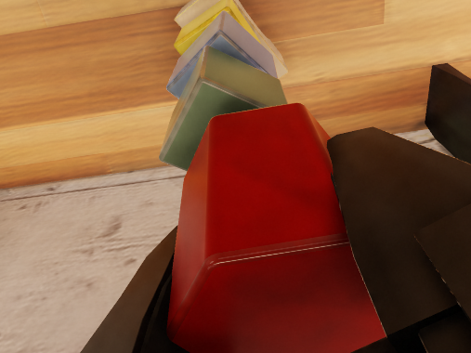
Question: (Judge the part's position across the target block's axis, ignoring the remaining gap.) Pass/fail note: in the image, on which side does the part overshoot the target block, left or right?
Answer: Right
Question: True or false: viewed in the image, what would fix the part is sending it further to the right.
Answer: False
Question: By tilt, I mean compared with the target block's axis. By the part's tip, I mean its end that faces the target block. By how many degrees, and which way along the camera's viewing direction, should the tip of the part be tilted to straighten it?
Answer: 2.8° away from the camera
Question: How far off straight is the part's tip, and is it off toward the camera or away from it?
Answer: 2.8°, toward the camera
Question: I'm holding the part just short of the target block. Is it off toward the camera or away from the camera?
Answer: It's off away from the camera.
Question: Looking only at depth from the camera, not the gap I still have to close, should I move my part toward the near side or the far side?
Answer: Toward the near side.
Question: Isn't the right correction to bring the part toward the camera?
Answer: Yes
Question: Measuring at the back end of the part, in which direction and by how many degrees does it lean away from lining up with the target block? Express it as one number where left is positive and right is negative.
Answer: -2.4°
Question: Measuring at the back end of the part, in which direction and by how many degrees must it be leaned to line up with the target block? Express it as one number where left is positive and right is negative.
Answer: +2.4°
